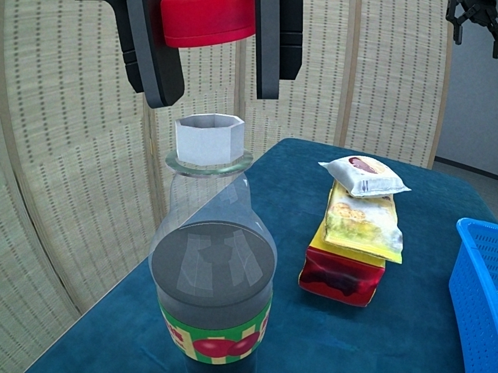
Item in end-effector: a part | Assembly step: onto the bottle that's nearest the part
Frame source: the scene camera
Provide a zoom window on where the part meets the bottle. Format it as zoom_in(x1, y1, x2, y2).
zoom_in(110, 0, 310, 200)
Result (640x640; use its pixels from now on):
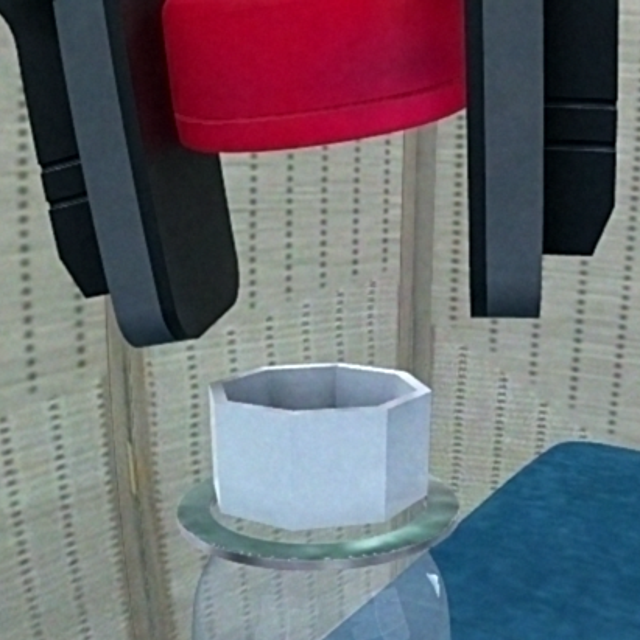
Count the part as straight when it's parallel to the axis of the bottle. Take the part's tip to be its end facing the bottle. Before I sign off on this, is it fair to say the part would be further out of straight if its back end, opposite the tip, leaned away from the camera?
No
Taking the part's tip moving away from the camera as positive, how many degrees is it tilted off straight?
19°
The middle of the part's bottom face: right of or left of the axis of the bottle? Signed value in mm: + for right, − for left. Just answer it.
0.4
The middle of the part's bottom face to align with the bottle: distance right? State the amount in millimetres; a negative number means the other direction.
-0.4
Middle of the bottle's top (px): (317, 385)
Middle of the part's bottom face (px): (326, 110)
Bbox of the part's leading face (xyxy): [180, 79, 475, 154]
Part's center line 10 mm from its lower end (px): (314, 20)
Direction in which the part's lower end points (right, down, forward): [0.07, 0.68, 0.73]
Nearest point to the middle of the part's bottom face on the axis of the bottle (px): (322, 110)
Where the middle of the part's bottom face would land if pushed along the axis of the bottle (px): (321, 385)
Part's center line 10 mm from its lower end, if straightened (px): (330, 20)
